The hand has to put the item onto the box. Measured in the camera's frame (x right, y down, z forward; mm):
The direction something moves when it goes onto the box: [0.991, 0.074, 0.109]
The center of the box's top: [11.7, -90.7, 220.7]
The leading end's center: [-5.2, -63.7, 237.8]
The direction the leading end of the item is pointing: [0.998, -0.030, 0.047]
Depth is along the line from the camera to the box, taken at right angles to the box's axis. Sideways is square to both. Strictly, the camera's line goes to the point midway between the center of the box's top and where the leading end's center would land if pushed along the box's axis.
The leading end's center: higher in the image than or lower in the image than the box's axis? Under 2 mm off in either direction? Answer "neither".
Lower
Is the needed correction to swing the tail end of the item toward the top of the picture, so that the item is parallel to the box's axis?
Yes
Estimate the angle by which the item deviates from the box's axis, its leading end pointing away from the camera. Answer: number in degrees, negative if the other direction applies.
-1
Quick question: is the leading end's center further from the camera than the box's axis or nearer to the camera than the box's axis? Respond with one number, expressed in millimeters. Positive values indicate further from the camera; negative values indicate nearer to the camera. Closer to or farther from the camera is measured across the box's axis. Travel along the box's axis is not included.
+8.6
